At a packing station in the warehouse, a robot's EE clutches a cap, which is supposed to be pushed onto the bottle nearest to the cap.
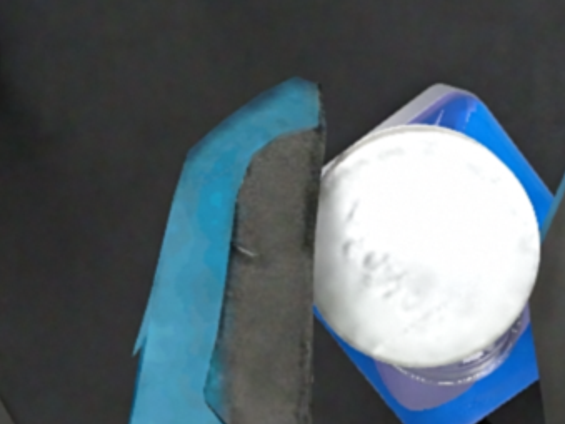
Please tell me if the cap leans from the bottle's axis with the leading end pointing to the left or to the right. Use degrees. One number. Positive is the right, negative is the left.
0
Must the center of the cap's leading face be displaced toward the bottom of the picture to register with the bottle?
Yes
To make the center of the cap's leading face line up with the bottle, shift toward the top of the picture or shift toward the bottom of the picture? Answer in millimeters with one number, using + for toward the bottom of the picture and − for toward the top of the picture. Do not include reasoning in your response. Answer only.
19.9
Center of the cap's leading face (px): [416, 234]
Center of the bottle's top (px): [442, 311]
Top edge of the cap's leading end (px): [416, 123]
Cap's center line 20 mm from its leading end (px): [418, 249]
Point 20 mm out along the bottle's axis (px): [447, 338]
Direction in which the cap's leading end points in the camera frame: [0.03, -0.10, 0.99]
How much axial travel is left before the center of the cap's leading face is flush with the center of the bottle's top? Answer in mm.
Unclear from nearly end-on: about 9 to 30 mm. A look from the side would help.
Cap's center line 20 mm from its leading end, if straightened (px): [418, 254]
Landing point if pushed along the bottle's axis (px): [414, 217]
